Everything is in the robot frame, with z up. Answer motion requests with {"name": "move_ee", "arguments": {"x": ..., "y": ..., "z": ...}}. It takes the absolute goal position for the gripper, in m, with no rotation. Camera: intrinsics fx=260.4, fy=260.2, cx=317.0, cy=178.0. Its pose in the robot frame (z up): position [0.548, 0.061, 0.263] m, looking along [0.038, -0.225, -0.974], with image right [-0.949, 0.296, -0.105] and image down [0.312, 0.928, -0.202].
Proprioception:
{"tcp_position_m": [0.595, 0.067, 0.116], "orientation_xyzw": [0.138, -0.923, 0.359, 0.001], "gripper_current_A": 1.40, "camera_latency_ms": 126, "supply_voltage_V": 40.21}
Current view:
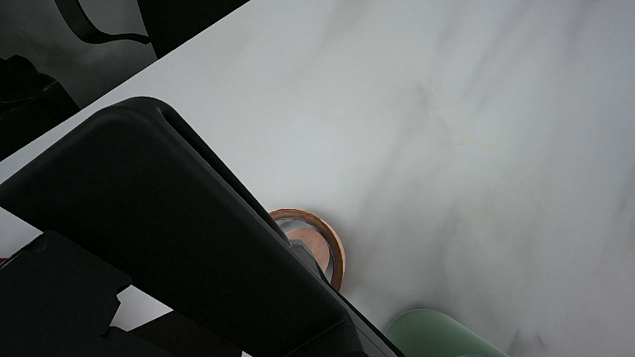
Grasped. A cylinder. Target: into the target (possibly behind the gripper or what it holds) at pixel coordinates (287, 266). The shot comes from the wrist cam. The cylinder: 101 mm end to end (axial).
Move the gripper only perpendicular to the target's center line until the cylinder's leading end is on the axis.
{"name": "move_ee", "arguments": {"x": 0.612, "y": 0.073, "z": 0.116}}
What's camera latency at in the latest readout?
126 ms
